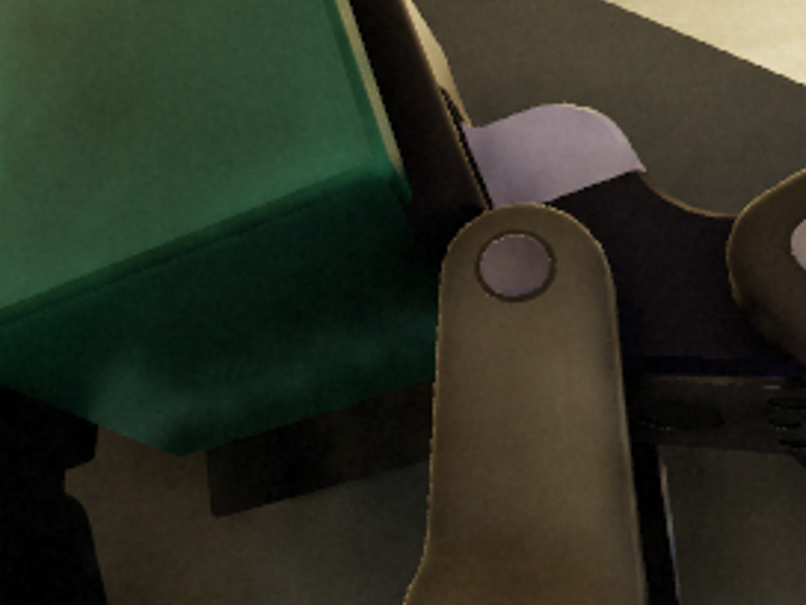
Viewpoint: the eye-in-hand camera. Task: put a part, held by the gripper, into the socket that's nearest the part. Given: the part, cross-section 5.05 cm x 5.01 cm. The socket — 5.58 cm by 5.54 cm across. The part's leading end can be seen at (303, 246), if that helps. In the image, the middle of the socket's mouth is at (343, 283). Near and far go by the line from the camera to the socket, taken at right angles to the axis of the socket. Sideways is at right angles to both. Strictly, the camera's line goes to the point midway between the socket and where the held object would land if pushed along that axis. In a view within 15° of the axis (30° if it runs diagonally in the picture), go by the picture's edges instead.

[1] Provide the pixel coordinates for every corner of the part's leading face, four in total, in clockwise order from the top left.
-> (158, 173), (406, 66), (518, 354), (178, 464)

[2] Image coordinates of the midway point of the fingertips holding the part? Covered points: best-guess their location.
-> (208, 95)

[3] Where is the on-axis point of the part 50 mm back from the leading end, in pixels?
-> (124, 67)

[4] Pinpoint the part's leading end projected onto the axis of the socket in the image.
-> (321, 262)

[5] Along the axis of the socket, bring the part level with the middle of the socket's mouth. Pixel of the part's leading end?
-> (325, 267)

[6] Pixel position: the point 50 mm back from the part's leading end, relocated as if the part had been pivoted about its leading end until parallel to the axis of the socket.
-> (125, 70)

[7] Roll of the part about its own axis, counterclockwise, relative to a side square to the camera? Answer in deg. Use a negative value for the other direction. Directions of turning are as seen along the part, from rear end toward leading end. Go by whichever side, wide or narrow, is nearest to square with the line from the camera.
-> -29

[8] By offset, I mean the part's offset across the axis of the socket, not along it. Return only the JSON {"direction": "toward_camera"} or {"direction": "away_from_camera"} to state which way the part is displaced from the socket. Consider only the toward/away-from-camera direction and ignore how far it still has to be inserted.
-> {"direction": "away_from_camera"}

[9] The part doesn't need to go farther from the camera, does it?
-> No, it doesn't.
